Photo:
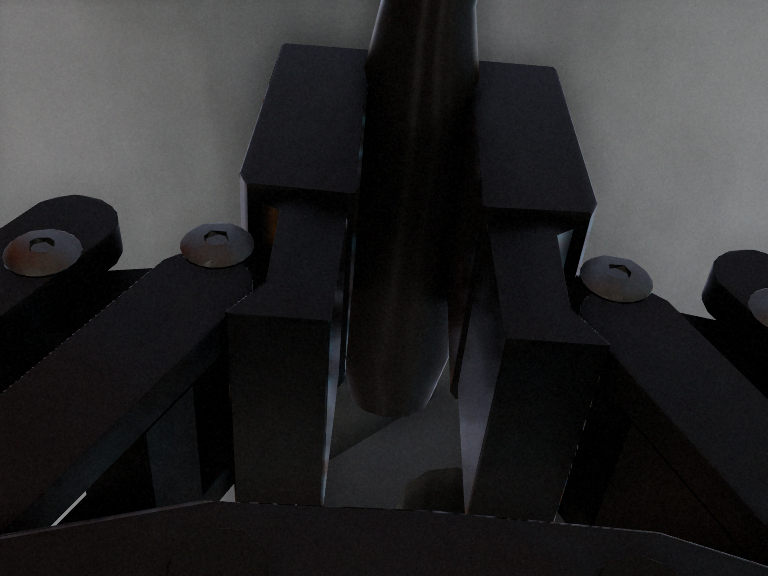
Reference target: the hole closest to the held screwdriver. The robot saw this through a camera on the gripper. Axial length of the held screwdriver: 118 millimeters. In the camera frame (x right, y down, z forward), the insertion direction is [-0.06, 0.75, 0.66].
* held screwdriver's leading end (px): (388, 399)
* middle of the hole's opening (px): (454, 514)
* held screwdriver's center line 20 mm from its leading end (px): (407, 214)
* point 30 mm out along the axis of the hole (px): (490, 315)
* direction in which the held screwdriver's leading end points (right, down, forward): [-0.08, 0.86, 0.51]
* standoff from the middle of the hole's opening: 18 mm
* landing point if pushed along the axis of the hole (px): (379, 509)
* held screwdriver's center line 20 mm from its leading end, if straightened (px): (403, 238)

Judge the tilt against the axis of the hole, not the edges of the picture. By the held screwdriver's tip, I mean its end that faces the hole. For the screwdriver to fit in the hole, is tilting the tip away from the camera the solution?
Yes
